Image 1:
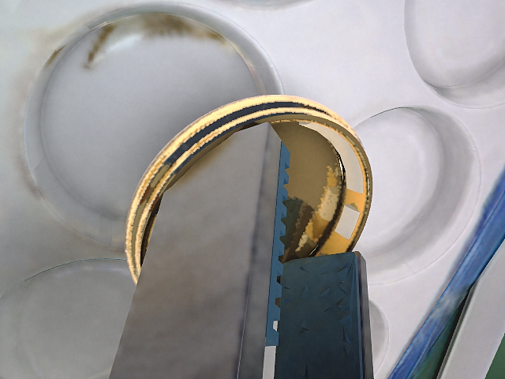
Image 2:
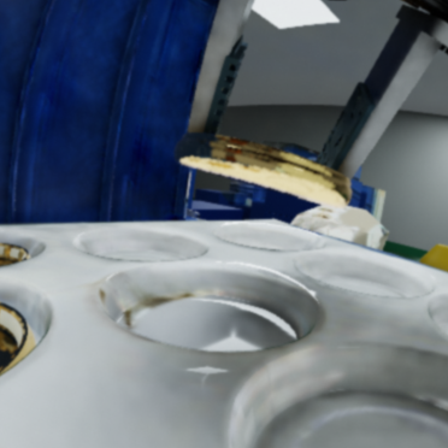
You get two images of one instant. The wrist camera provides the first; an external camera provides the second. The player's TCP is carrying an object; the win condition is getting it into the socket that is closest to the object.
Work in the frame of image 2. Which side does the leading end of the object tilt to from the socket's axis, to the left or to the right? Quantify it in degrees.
8 degrees left
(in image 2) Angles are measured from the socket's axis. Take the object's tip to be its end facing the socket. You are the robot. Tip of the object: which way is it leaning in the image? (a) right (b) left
b
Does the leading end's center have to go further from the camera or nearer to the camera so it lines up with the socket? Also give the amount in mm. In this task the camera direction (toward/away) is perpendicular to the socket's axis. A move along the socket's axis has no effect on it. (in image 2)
7.0 mm nearer
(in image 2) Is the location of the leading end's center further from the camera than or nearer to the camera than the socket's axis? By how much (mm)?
7.0 mm further
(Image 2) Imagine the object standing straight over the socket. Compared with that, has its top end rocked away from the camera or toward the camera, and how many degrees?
Away from the camera, 2 degrees.
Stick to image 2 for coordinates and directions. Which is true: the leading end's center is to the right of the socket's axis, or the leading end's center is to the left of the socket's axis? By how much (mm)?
12.7 mm right
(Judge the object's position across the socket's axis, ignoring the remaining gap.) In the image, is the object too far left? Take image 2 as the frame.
No
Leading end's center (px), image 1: (249, 212)
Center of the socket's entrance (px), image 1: (169, 141)
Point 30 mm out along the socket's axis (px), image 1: (191, 178)
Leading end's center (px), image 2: (259, 185)
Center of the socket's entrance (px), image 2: (211, 292)
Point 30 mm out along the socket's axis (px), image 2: (220, 212)
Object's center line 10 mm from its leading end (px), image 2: (266, 160)
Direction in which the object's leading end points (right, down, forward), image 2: [-0.28, 0.94, 0.18]
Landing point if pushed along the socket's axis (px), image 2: (245, 290)
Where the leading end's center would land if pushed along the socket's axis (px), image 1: (207, 156)
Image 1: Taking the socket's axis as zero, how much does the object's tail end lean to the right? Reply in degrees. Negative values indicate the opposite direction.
5
